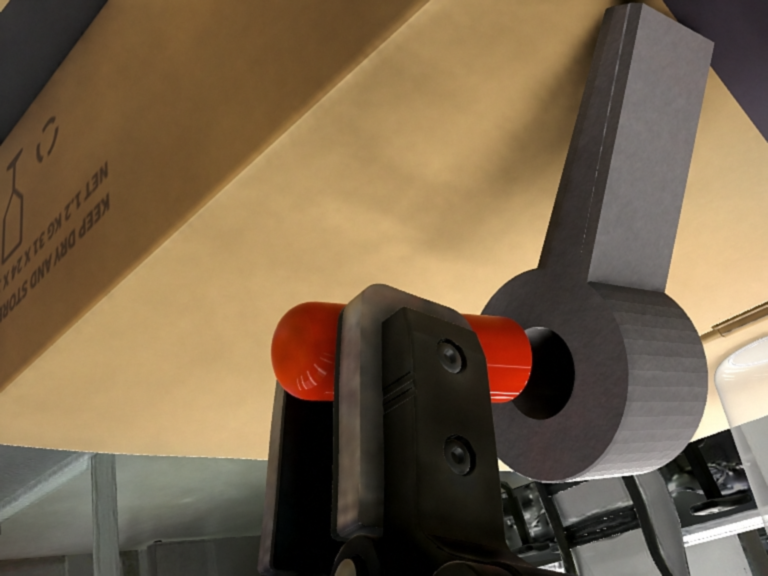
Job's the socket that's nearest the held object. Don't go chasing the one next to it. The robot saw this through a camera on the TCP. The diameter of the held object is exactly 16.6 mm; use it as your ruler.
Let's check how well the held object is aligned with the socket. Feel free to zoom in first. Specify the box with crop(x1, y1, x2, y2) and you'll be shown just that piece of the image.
crop(270, 130, 670, 530)
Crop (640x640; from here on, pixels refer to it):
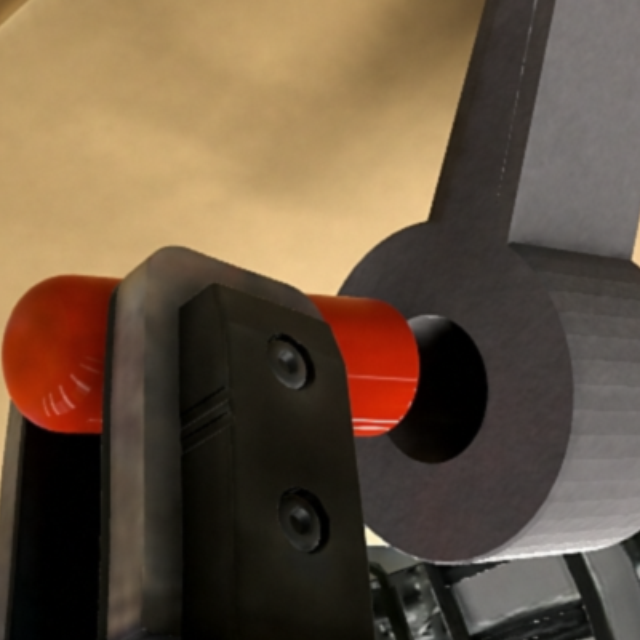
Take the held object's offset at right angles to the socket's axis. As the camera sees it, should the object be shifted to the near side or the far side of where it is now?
the near side
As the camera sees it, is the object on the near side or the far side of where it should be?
the far side
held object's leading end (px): [370, 367]
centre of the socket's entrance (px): [428, 388]
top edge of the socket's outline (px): [429, 314]
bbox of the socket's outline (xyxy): [375, 315, 487, 463]
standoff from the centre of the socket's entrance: 6.4 mm
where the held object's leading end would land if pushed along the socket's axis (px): [406, 368]
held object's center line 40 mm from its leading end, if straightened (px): [90, 353]
